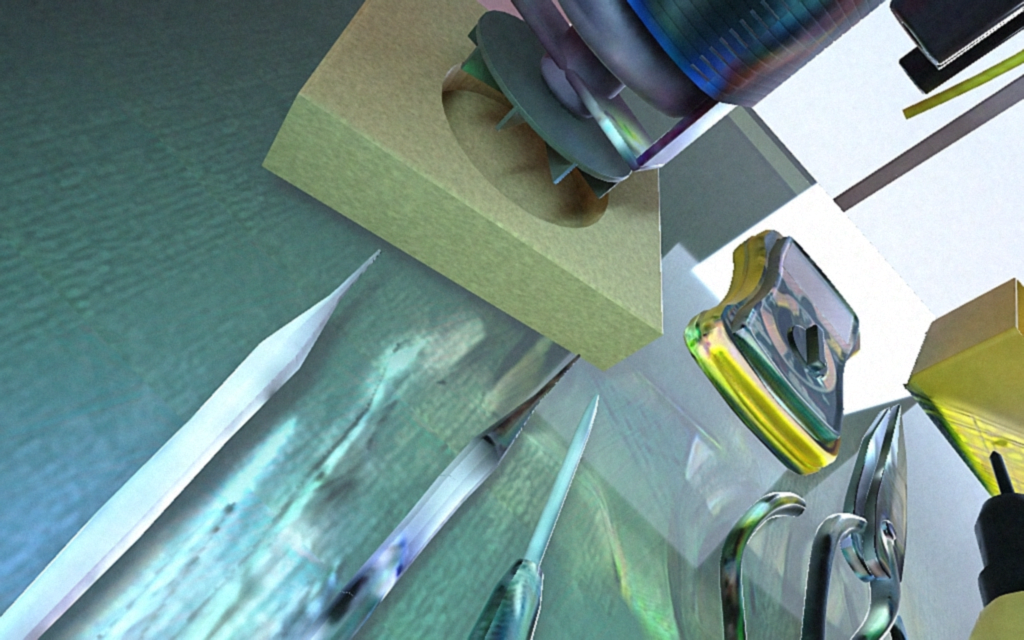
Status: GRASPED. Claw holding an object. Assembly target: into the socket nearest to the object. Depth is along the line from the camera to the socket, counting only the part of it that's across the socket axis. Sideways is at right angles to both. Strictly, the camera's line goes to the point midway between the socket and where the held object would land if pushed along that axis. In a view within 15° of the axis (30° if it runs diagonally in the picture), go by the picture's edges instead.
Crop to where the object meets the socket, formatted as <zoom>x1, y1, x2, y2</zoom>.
<zoom>360, 0, 720, 360</zoom>
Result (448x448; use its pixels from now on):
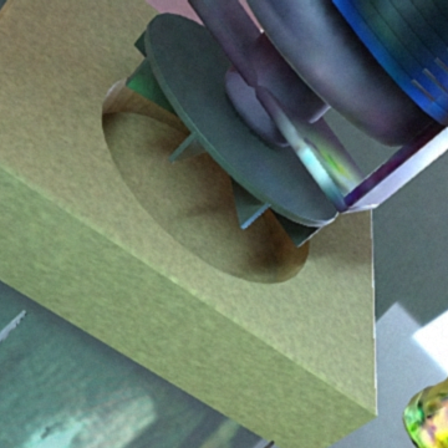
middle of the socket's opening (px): [213, 176]
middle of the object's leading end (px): [225, 143]
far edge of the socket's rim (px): [251, 133]
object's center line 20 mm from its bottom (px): [280, 87]
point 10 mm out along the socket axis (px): [237, 150]
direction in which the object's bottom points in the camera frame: [-0.65, 0.50, 0.57]
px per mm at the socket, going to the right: 3.9
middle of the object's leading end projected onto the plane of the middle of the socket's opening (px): [209, 160]
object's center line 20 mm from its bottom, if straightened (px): [276, 86]
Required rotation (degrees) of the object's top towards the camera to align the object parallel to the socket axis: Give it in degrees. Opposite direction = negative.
+6
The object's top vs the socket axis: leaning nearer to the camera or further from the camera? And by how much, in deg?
6 degrees further
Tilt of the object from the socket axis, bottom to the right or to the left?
left
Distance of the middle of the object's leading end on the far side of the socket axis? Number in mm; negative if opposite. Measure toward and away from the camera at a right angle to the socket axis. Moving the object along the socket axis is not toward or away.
+4.6
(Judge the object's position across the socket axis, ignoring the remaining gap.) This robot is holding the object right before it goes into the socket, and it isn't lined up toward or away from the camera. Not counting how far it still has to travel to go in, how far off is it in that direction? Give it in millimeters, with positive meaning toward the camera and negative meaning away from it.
-4.6 mm
